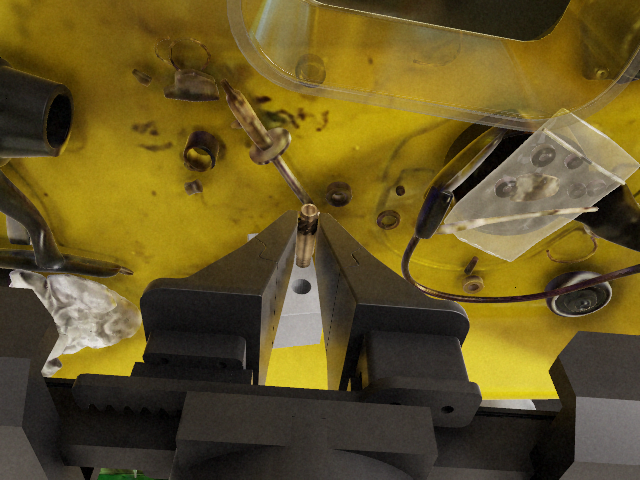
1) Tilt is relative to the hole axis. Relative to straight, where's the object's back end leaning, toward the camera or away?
It's leaning toward the camera.

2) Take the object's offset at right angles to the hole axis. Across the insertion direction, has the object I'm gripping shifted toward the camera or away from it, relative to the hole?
It has shifted away from the camera.

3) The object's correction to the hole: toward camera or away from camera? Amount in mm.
Toward camera, 3 mm.

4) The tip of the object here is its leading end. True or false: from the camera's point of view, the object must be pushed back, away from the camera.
False
